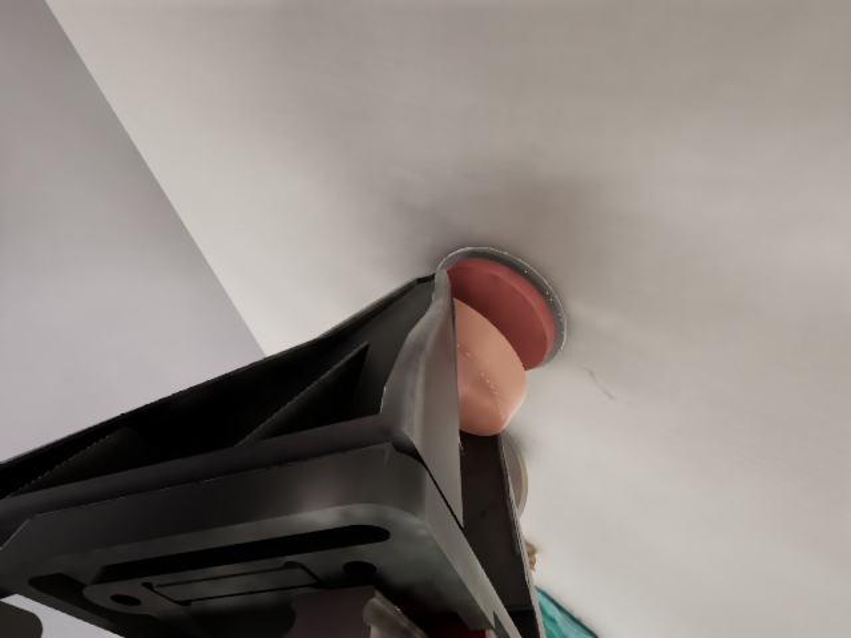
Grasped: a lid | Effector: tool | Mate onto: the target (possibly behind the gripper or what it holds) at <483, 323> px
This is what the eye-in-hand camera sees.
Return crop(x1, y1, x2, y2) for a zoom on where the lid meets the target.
crop(340, 190, 620, 470)
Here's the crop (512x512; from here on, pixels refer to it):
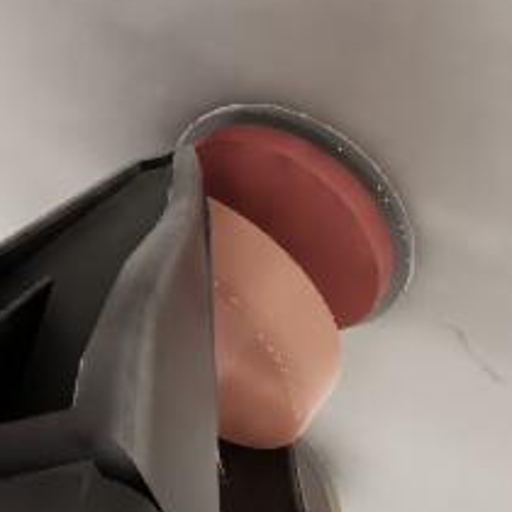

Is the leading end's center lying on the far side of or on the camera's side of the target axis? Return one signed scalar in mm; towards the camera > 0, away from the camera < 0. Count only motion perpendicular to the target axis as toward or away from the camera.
-7.2

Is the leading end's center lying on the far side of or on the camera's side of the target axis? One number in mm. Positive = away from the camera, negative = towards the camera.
7.2

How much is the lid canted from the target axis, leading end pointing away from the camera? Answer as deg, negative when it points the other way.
-0.7
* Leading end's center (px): (213, 300)
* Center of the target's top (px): (262, 244)
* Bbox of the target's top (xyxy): [166, 139, 380, 334]
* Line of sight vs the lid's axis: 60.3 degrees
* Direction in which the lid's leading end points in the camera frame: [0.62, -0.60, 0.51]
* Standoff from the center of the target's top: 13.2 mm
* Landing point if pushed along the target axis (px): (248, 259)
